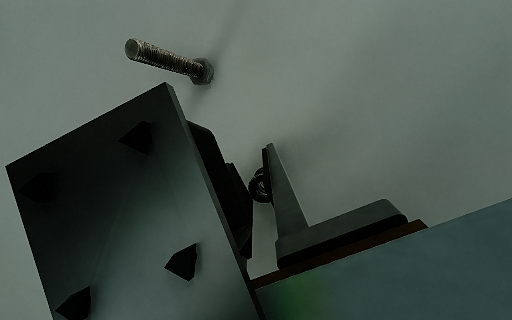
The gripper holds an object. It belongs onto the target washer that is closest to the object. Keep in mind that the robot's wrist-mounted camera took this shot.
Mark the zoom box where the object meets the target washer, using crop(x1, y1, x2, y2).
crop(220, 150, 320, 250)
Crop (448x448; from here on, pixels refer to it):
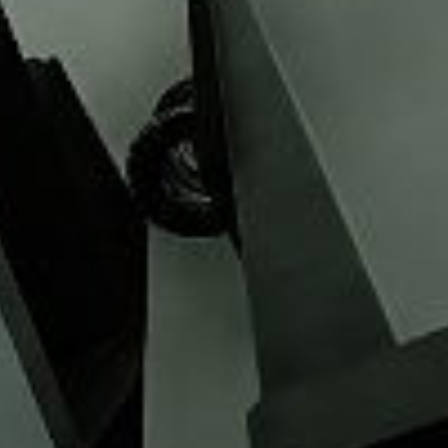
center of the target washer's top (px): (212, 142)
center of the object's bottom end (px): (197, 168)
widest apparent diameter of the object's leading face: 143 px
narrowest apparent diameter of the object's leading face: 129 px
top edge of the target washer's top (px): (213, 74)
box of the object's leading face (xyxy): [126, 102, 268, 231]
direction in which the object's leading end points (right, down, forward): [0.01, -0.33, 0.94]
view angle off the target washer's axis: 22°
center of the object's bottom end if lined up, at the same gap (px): (201, 152)
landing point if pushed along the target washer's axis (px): (209, 158)
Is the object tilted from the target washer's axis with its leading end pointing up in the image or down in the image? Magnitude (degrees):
10° up
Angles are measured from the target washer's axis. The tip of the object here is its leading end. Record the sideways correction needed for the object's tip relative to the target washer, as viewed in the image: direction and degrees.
Right, 19°
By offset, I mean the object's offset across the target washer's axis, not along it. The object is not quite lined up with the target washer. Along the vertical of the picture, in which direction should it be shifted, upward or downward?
Upward
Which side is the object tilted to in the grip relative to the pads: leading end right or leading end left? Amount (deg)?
Can't tell exactly from this view: probably between 12° left and 60° right. I'd look again from closer, or from another side.
